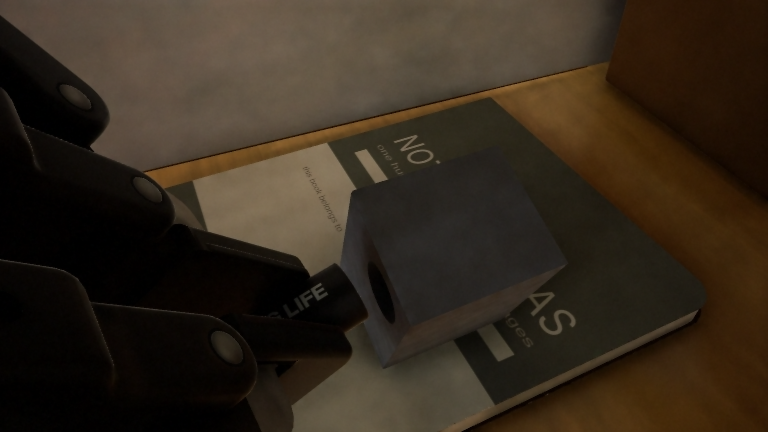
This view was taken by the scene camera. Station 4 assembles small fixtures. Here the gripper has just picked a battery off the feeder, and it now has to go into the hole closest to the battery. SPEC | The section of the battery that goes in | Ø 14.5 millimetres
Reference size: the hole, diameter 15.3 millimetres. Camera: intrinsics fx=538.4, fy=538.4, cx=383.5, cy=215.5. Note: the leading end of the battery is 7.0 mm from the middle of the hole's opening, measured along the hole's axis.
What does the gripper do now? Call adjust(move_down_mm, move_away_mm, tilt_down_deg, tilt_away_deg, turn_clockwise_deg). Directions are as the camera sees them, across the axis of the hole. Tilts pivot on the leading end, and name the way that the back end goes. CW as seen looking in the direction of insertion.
adjust(2.8, 5.5, -12, -6, 0)

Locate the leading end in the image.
[352, 289]

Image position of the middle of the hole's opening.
[380, 292]

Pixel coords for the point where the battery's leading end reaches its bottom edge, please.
[370, 317]

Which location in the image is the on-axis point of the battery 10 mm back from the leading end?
[313, 314]

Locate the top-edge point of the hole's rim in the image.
[369, 261]

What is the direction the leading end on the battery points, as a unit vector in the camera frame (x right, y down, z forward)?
[0.83, -0.51, 0.21]

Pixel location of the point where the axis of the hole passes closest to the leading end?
[352, 303]

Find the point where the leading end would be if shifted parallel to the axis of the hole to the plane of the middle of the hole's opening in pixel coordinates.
[381, 278]

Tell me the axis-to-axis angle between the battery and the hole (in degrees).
13 deg
